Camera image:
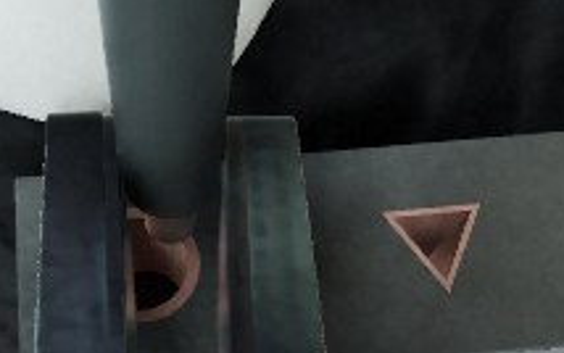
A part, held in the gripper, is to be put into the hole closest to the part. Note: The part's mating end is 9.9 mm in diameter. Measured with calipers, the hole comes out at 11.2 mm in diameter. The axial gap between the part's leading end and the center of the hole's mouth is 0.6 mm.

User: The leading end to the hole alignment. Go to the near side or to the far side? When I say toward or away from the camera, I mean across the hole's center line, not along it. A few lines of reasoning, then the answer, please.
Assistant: Leading end at [170, 220], hole at [139, 263]
Gap along the axis ≈ 0.6 mm
Pushed straight in, it lands at [170, 222]
Its miss has a component of 38.6 px to the far side
Scale that way ≈ 8.13 px/mm
Offset = 38.6 / 8.13 = 4.7 mm
Final answer: Near side
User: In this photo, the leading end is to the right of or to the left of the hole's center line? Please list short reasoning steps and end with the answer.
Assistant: Leading end at [170, 220], hole at [139, 263]
Gap along the axis ≈ 0.6 mm
Pushed straight in, it lands at [170, 222]
Its miss has a component of 34.1 px right
Scale that way ≈ 8.6 px/mm
Offset = 34.1 / 8.6 = 4.0 mm
Final answer: Right
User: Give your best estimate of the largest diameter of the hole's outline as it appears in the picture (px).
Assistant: 98
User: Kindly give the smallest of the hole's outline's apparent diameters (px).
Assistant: 92
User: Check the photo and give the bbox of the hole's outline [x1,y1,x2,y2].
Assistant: [90, 217, 187, 310]
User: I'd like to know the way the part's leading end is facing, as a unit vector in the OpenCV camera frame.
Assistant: [-0.03, 0.38, 0.92]
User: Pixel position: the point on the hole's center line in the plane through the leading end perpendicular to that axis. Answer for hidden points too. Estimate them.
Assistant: [138, 261]
